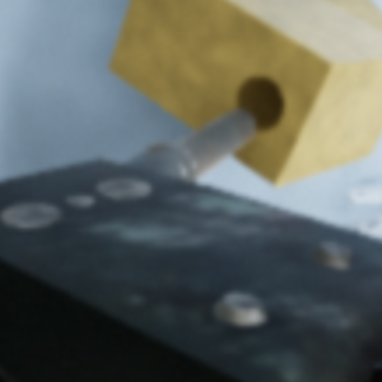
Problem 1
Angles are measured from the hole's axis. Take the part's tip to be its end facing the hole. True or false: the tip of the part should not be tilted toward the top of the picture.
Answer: True

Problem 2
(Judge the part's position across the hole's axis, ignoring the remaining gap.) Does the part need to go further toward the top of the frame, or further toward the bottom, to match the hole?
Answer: Further toward the top

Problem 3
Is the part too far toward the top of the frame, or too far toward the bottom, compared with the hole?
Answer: Too far toward the bottom

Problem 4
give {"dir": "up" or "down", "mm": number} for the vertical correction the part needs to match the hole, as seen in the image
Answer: {"dir": "up", "mm": 3.3}

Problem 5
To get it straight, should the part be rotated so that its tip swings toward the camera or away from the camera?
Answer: Toward the camera

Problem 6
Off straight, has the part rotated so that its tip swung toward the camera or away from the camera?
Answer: Away from the camera

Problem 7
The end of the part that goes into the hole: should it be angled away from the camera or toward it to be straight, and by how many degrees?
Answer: Toward the camera, 10°
